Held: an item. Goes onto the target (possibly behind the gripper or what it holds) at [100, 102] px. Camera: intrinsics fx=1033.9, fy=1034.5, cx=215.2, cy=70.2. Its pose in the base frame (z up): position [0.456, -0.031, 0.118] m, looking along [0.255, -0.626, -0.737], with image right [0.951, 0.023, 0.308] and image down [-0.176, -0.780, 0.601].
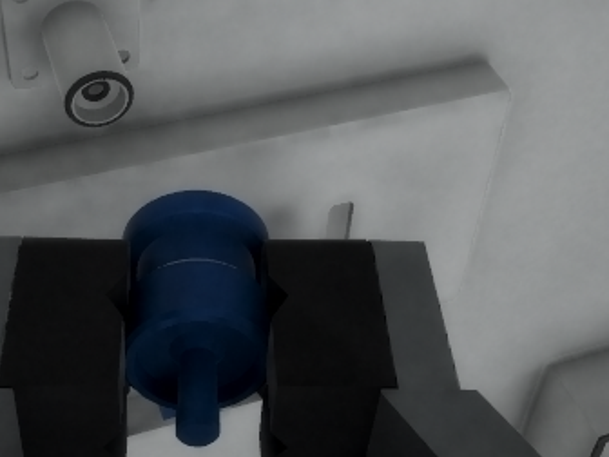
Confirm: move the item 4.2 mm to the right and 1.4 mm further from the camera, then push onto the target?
Not yet. That move goes the wrong way. Swing the item's tail end 15.3 deg to the right and 8.4 deg further from the camera, pivoting on its leading end. Move the item 4.2 mm to the left and 1.4 mm further from the camera. Then push it straight on.
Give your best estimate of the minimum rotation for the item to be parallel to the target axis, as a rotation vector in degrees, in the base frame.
[4, 17, 0]
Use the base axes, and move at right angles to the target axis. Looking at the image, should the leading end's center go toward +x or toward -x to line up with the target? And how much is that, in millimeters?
3.7 mm -x
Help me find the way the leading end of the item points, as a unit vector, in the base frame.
[0.29, -0.07, -0.95]
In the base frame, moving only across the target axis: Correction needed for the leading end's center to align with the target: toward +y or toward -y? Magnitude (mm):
2.4 mm -y
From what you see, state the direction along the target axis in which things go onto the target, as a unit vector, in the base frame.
[0.00, 0.00, -1.00]
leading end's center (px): (195, 242)
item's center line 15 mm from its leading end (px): (196, 363)
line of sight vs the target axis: 41.5 deg
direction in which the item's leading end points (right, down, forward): [-0.02, -0.57, 0.82]
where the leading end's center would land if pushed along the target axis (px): (129, 80)
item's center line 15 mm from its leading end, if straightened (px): (245, 365)
